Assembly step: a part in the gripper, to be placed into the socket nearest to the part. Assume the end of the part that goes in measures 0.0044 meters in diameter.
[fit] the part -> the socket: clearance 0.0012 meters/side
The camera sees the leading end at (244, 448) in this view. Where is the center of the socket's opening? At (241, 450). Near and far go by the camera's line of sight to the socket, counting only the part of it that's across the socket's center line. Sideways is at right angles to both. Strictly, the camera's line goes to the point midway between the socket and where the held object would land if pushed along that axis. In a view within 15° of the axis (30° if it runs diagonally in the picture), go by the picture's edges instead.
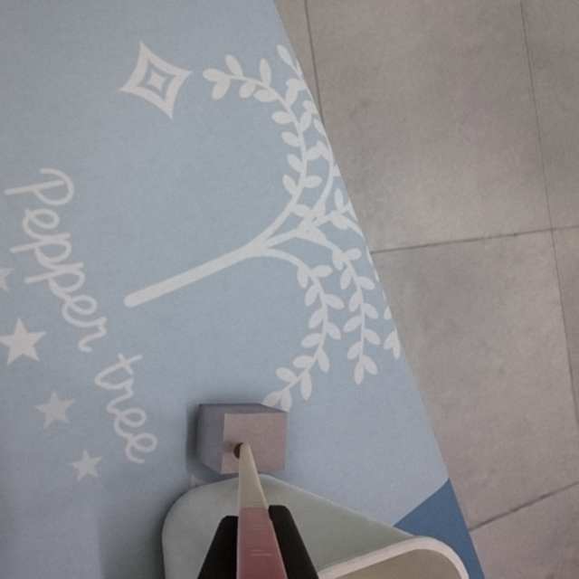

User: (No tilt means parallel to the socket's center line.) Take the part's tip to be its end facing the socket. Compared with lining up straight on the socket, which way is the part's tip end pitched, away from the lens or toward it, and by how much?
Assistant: Away from the lens, 23.7°
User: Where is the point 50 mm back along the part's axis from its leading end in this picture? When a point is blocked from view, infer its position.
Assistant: (246, 460)
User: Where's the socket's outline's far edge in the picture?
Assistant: (247, 453)
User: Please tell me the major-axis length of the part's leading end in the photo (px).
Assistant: 10 px
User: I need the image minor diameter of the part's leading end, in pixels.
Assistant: 10 px
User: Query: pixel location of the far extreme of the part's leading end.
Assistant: (249, 450)
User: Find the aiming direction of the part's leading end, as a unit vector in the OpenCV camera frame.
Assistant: [-0.08, 0.17, 0.98]
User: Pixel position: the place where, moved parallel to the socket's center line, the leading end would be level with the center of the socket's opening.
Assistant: (241, 446)
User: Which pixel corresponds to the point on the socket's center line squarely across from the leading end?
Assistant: (244, 452)
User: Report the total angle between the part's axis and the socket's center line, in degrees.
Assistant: 24.0°
